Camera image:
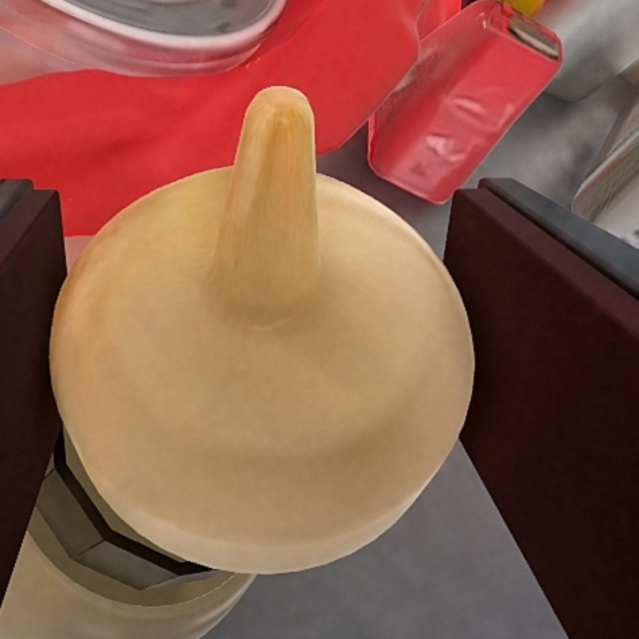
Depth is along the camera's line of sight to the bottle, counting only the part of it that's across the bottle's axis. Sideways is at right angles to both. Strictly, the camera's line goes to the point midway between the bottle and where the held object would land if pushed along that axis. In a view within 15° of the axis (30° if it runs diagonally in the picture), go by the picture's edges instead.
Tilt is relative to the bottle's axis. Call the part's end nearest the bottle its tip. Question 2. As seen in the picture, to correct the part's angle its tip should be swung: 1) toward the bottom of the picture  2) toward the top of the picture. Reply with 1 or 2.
2

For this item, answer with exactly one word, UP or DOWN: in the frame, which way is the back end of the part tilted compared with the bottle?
UP

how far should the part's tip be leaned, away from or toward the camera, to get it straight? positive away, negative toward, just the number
-18°

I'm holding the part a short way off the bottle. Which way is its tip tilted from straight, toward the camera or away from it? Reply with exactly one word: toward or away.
away

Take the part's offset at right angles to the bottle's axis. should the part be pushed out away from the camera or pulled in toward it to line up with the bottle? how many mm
pulled in toward the camera, 3 mm

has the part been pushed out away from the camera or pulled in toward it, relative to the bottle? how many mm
pushed out away from the camera, 3 mm

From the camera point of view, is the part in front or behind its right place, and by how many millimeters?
Behind, 3 mm
